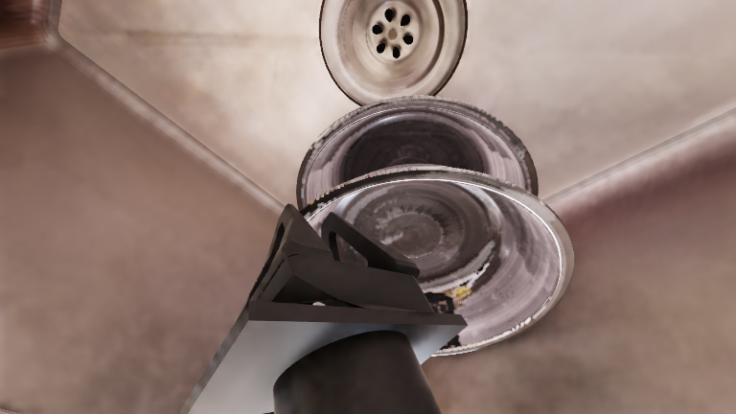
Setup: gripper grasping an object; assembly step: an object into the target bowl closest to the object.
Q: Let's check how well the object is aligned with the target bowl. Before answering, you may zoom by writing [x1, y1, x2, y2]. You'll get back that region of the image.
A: [210, 10, 570, 370]
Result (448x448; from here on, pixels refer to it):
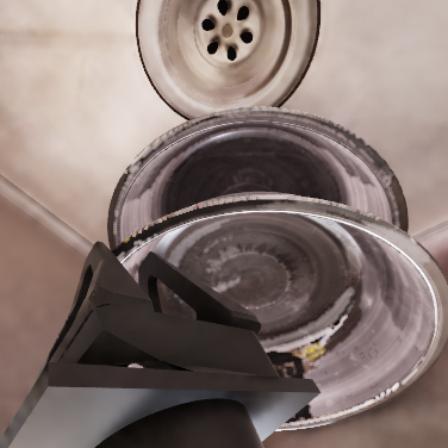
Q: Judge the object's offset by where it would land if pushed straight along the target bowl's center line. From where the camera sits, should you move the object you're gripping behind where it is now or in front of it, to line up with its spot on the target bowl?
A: In front
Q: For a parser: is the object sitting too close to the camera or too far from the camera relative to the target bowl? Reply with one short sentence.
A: It is too far from the camera.
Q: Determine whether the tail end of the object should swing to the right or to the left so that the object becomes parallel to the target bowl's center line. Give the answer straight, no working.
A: Left
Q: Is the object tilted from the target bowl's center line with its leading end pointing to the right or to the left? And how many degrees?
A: Left, 2°
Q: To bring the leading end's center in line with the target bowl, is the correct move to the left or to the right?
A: Left
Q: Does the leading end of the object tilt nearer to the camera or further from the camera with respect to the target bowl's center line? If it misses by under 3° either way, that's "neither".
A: neither
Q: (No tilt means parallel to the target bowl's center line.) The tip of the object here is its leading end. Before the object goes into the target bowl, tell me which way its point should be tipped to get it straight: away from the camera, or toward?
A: Toward
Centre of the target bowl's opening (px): (247, 256)
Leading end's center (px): (250, 280)
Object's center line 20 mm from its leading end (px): (251, 300)
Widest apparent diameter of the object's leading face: 166 px
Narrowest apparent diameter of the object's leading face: 121 px
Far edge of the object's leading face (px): (250, 332)
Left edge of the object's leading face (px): (170, 282)
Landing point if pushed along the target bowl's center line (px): (250, 275)
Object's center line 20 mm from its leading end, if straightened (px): (250, 301)
